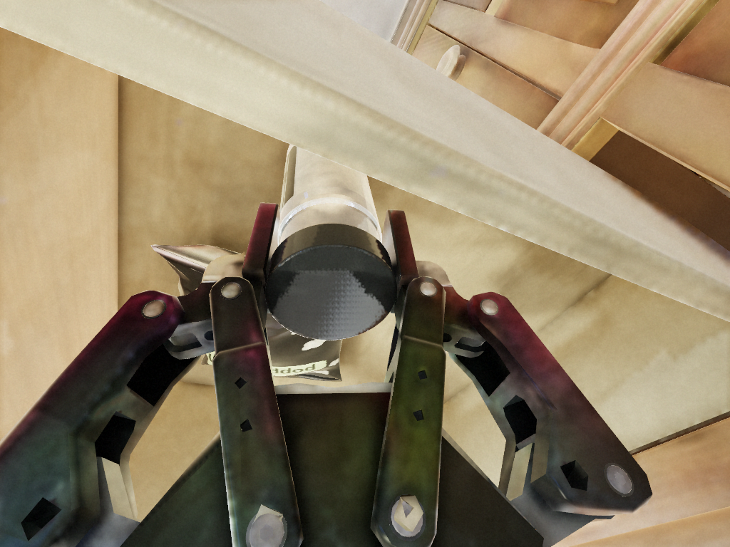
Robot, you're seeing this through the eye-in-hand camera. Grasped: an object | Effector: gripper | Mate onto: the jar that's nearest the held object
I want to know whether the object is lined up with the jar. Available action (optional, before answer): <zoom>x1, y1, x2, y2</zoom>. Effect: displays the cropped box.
<zoom>250, 210, 440, 400</zoom>
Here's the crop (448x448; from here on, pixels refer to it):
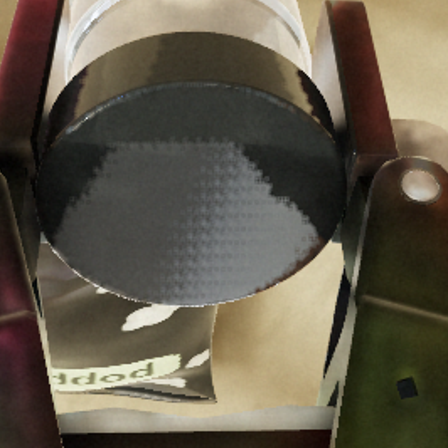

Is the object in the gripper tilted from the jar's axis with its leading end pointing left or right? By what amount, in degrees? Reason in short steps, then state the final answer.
Leading end at (192, 153)
10 mm back along its center line: (194, 198)
If it were straight, that would be at (194, 201)
The difference has a component of 0.2 px right
At about 6.92 px/mm, that's 0.2 / 6.92 = 0.0 mm
Its rear end leans asin(0.0 / 10) = 0° that way
So: 0°

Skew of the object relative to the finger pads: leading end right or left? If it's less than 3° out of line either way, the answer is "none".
none

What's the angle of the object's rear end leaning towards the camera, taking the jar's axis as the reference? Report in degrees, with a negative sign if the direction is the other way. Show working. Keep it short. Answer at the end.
If it were straight, the object would be seen about 44° from end-on
It's seen about 40° from end-on
Its rear end leans 44 - 40 = 4° closer to the camera, so its leading end points farther from the camera
So: 4
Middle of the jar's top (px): (193, 131)
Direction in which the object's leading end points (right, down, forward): [-0.11, -0.64, 0.76]

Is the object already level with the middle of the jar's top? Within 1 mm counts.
No
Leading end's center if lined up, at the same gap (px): (194, 153)
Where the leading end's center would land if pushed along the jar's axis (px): (191, 131)
